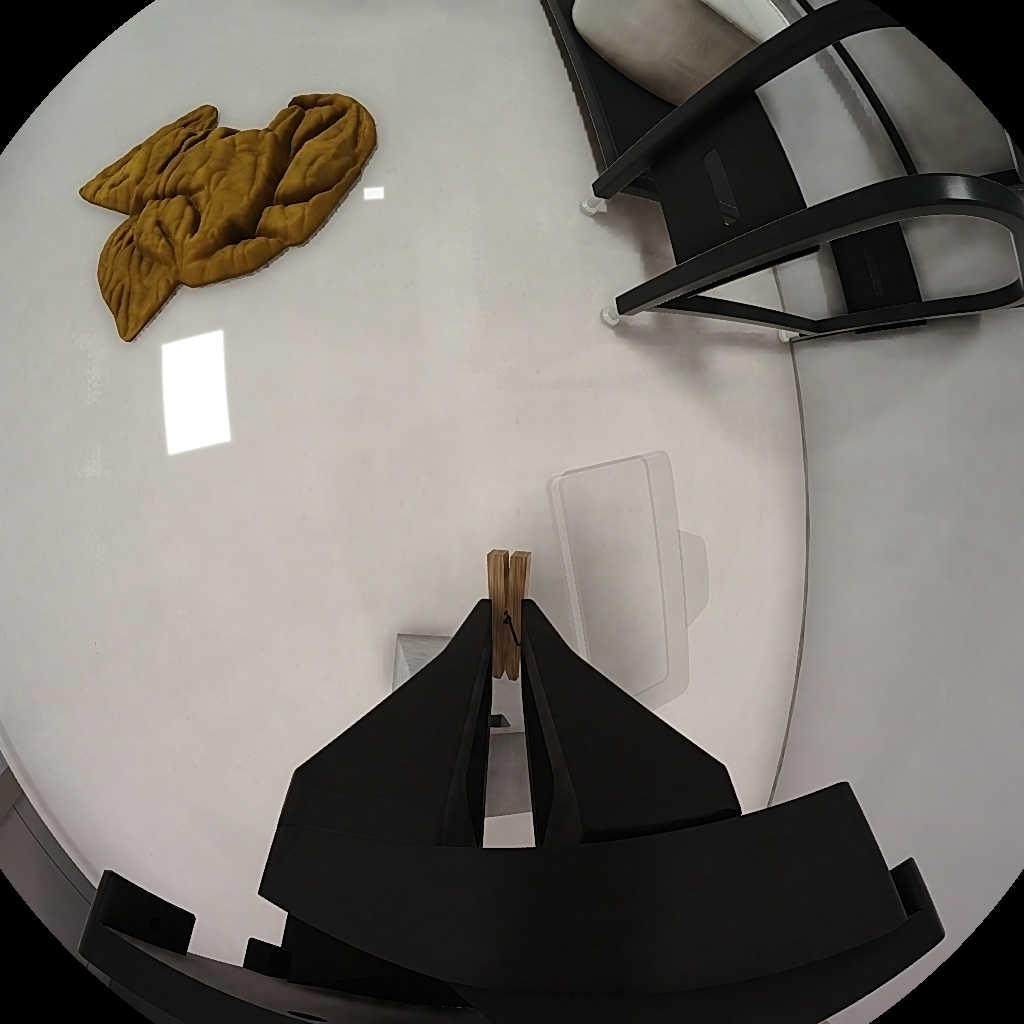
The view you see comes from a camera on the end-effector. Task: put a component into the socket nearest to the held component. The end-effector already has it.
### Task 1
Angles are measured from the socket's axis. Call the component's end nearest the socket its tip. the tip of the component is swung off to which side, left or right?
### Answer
right

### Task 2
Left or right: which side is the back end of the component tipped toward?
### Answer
Left

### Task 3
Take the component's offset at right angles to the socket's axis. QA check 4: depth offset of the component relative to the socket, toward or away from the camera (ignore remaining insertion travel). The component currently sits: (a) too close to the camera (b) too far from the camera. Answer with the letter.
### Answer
a

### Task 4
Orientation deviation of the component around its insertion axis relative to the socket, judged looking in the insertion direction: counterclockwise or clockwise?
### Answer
clockwise

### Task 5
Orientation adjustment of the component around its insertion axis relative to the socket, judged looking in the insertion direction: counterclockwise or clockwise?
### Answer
counterclockwise

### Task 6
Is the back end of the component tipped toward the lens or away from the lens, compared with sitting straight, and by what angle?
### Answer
Toward the lens, 7°

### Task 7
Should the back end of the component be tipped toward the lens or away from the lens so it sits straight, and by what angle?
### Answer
Away from the lens, 7°

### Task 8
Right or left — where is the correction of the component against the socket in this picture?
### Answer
Left

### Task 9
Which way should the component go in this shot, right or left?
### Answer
It should go left.

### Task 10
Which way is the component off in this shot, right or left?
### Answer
It's off to the right.

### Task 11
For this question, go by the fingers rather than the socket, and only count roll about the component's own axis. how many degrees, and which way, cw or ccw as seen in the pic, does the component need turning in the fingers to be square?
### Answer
13° ccw

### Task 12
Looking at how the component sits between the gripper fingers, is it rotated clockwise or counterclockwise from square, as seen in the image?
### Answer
Clockwise
